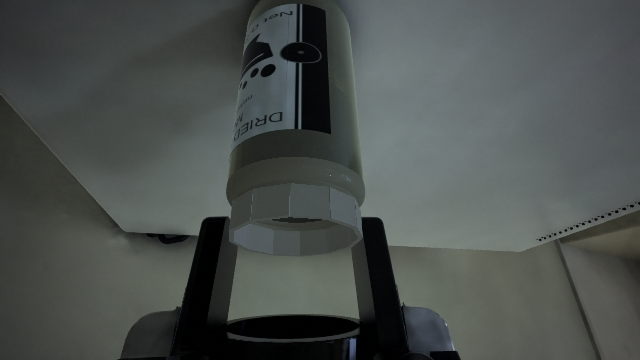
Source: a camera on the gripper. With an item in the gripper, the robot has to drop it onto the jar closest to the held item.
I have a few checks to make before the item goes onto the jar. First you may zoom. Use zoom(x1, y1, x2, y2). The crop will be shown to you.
zoom(130, 90, 400, 360)
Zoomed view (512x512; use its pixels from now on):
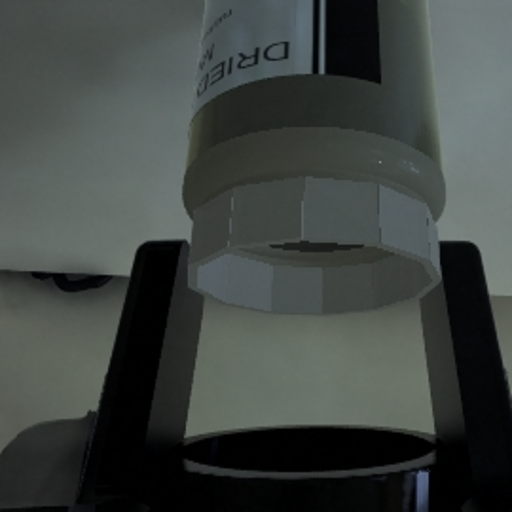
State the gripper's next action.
Tilt the item's rear end 12 degrees nearer to the camera, pivoting on its leading end. Shift the item 9 mm nearer to the camera. Then slide it straight on.
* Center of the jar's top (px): (314, 284)
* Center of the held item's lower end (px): (309, 445)
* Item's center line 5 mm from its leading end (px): (308, 482)
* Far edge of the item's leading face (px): (310, 424)
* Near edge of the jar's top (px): (315, 237)
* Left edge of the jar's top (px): (186, 283)
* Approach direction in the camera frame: [-0.02, -0.88, 0.47]
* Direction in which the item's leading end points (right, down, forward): [0.00, -0.96, 0.26]
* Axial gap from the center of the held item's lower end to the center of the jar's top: 22 mm
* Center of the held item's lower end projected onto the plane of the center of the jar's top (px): (311, 299)
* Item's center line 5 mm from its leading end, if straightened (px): (308, 483)
